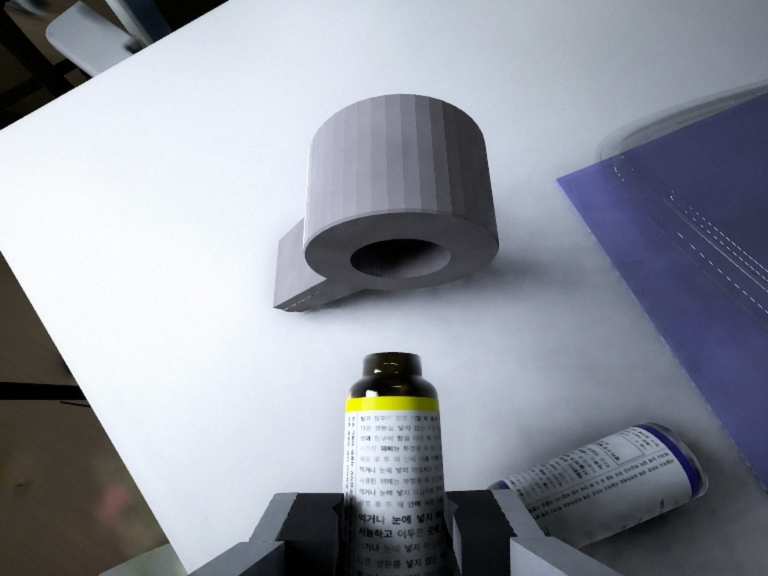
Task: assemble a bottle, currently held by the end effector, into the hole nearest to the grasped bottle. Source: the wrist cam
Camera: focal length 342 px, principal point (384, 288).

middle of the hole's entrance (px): (400, 261)
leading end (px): (391, 358)
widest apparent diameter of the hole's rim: 100 px
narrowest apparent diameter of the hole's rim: 39 px
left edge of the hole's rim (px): (350, 262)
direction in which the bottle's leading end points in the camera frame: [0.00, -0.92, 0.39]
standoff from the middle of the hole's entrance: 25.0 mm
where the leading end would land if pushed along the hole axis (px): (389, 272)
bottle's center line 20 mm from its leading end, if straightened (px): (394, 439)
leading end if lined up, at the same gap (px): (403, 354)

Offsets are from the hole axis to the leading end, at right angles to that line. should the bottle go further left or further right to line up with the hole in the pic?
further right

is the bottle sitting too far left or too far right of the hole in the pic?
too far left

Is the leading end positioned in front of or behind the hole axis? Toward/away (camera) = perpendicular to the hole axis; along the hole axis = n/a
behind

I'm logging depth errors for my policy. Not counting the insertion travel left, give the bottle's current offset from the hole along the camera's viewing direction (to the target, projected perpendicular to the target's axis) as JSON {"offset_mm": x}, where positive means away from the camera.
{"offset_mm": 7.9}

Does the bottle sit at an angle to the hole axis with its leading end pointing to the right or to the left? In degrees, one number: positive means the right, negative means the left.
1

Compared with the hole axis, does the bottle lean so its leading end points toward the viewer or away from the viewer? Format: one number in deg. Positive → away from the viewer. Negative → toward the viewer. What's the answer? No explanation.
5

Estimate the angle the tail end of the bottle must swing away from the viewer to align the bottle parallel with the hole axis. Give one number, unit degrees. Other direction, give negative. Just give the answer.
5
